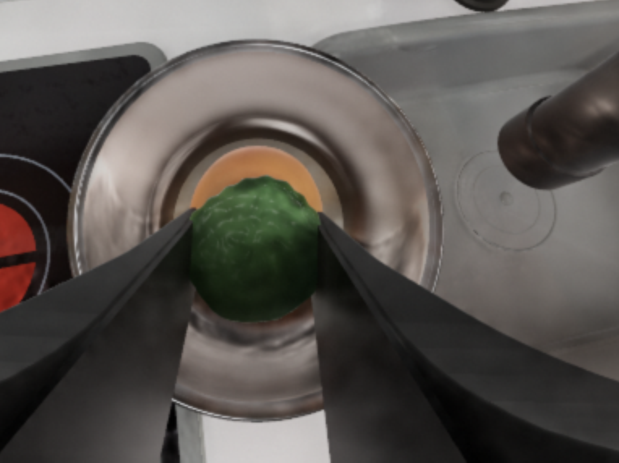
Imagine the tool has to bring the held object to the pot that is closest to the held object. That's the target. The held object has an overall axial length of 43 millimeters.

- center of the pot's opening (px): [258, 195]
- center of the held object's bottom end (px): [257, 205]
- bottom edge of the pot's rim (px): [255, 410]
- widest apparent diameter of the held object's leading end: 122 px
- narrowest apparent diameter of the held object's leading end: 120 px
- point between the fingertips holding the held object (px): [252, 222]
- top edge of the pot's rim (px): [260, 42]
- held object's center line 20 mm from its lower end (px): [255, 224]
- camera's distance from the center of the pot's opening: 15.4 cm
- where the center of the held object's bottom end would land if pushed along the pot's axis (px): [257, 209]
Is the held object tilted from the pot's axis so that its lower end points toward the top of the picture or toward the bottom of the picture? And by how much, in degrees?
23.6° up
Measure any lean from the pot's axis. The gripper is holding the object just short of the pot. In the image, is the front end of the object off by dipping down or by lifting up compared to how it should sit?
up
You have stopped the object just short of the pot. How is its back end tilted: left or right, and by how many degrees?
Left, 2.5°
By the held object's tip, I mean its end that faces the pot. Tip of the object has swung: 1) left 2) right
2
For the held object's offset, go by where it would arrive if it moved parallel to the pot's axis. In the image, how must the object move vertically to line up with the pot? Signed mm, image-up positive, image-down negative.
+4 mm
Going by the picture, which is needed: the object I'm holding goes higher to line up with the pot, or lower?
higher
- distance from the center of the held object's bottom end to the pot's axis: 4 mm
